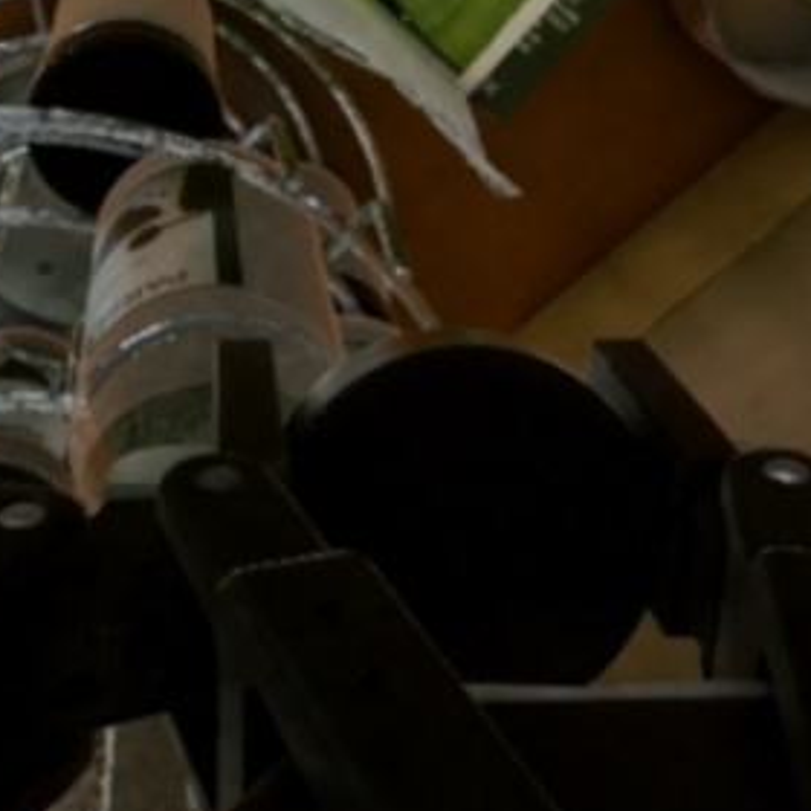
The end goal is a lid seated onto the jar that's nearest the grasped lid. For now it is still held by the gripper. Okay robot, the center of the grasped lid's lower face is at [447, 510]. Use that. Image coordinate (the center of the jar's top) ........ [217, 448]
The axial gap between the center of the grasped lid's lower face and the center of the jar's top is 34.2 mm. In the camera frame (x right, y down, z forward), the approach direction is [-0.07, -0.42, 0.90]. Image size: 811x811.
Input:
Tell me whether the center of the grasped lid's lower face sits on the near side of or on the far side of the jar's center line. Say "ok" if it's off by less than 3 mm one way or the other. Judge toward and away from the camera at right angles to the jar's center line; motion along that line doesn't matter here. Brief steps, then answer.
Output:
Leading end at [447, 510], jar at [217, 448]
Gap along the axis ≈ 34.2 mm
Pushed straight on, it lands at [402, 367]
Its miss has a component of 48.2 px to the near side
Scale that way ≈ 5.85 px/mm
Offset = 48.2 / 5.85 = 8.2 mm
So: near side
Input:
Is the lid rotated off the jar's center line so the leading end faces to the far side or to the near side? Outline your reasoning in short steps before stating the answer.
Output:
Leading end at [447, 510]
10 mm back along its center line: [462, 537]
If it were straight, that would be at [464, 563]
The difference has a component of 23.4 px to the near side
At about 7.05 px/mm, that's 23.4 / 7.05 = 3.3 mm
Its back end leans asin(3.3 / 10) = 19° that way, so its leading end points to the far side
So: far side
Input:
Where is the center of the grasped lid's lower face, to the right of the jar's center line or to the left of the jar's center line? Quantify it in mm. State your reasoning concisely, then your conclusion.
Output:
Leading end at [447, 510], jar at [217, 448]
Gap along the axis ≈ 34.2 mm
Pushed straight on, it lands at [402, 367]
Its miss has a component of 195.9 px right
Scale that way ≈ 6.88 px/mm
Offset = 195.9 / 6.88 = 28.5 mm
So: 28.5 mm right
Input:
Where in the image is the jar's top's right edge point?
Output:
[364, 422]
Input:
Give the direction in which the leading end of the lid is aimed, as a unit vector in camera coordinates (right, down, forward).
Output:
[-0.04, -0.10, 0.99]
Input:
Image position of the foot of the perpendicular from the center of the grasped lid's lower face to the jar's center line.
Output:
[225, 604]
